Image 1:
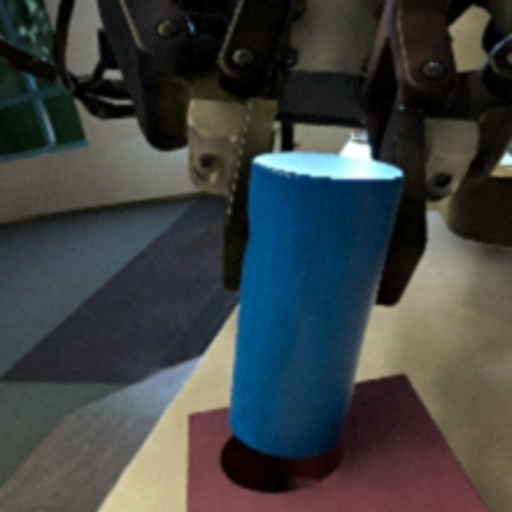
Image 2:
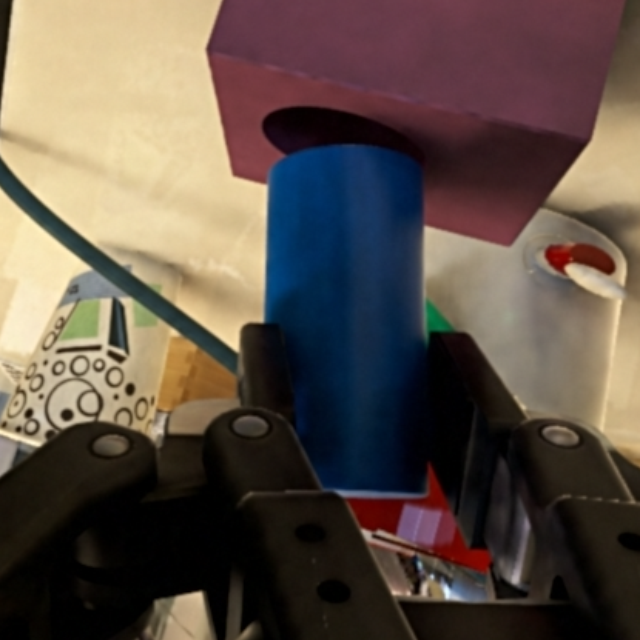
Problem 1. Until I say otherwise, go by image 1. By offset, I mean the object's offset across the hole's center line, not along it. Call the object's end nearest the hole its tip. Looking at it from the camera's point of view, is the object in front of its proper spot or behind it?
behind
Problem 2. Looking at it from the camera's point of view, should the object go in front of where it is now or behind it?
front
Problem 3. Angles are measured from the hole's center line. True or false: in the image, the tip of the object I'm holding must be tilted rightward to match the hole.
True
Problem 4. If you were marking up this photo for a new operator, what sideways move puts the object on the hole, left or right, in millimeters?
Left, 1.9 mm
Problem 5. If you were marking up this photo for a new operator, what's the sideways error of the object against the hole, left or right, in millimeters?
Right, 1.9 mm
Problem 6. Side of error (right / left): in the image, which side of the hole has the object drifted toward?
Right
